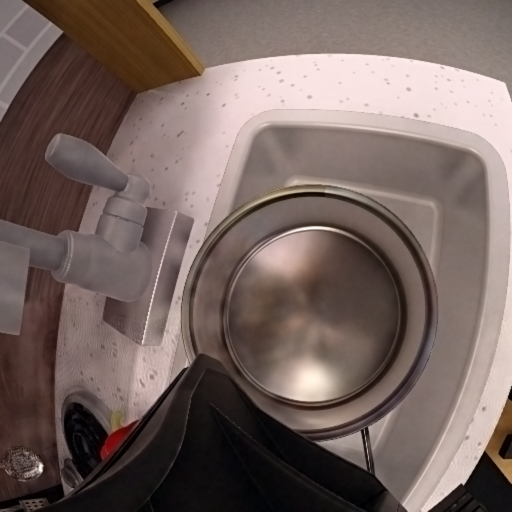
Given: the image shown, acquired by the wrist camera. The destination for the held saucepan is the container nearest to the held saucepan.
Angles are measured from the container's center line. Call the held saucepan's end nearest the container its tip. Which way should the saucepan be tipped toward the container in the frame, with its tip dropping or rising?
rising

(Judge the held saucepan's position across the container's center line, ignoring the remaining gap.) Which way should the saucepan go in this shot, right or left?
It should go right.

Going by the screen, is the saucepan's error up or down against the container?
The error is up on the screen.

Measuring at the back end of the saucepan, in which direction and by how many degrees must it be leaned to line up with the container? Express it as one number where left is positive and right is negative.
+2.9°
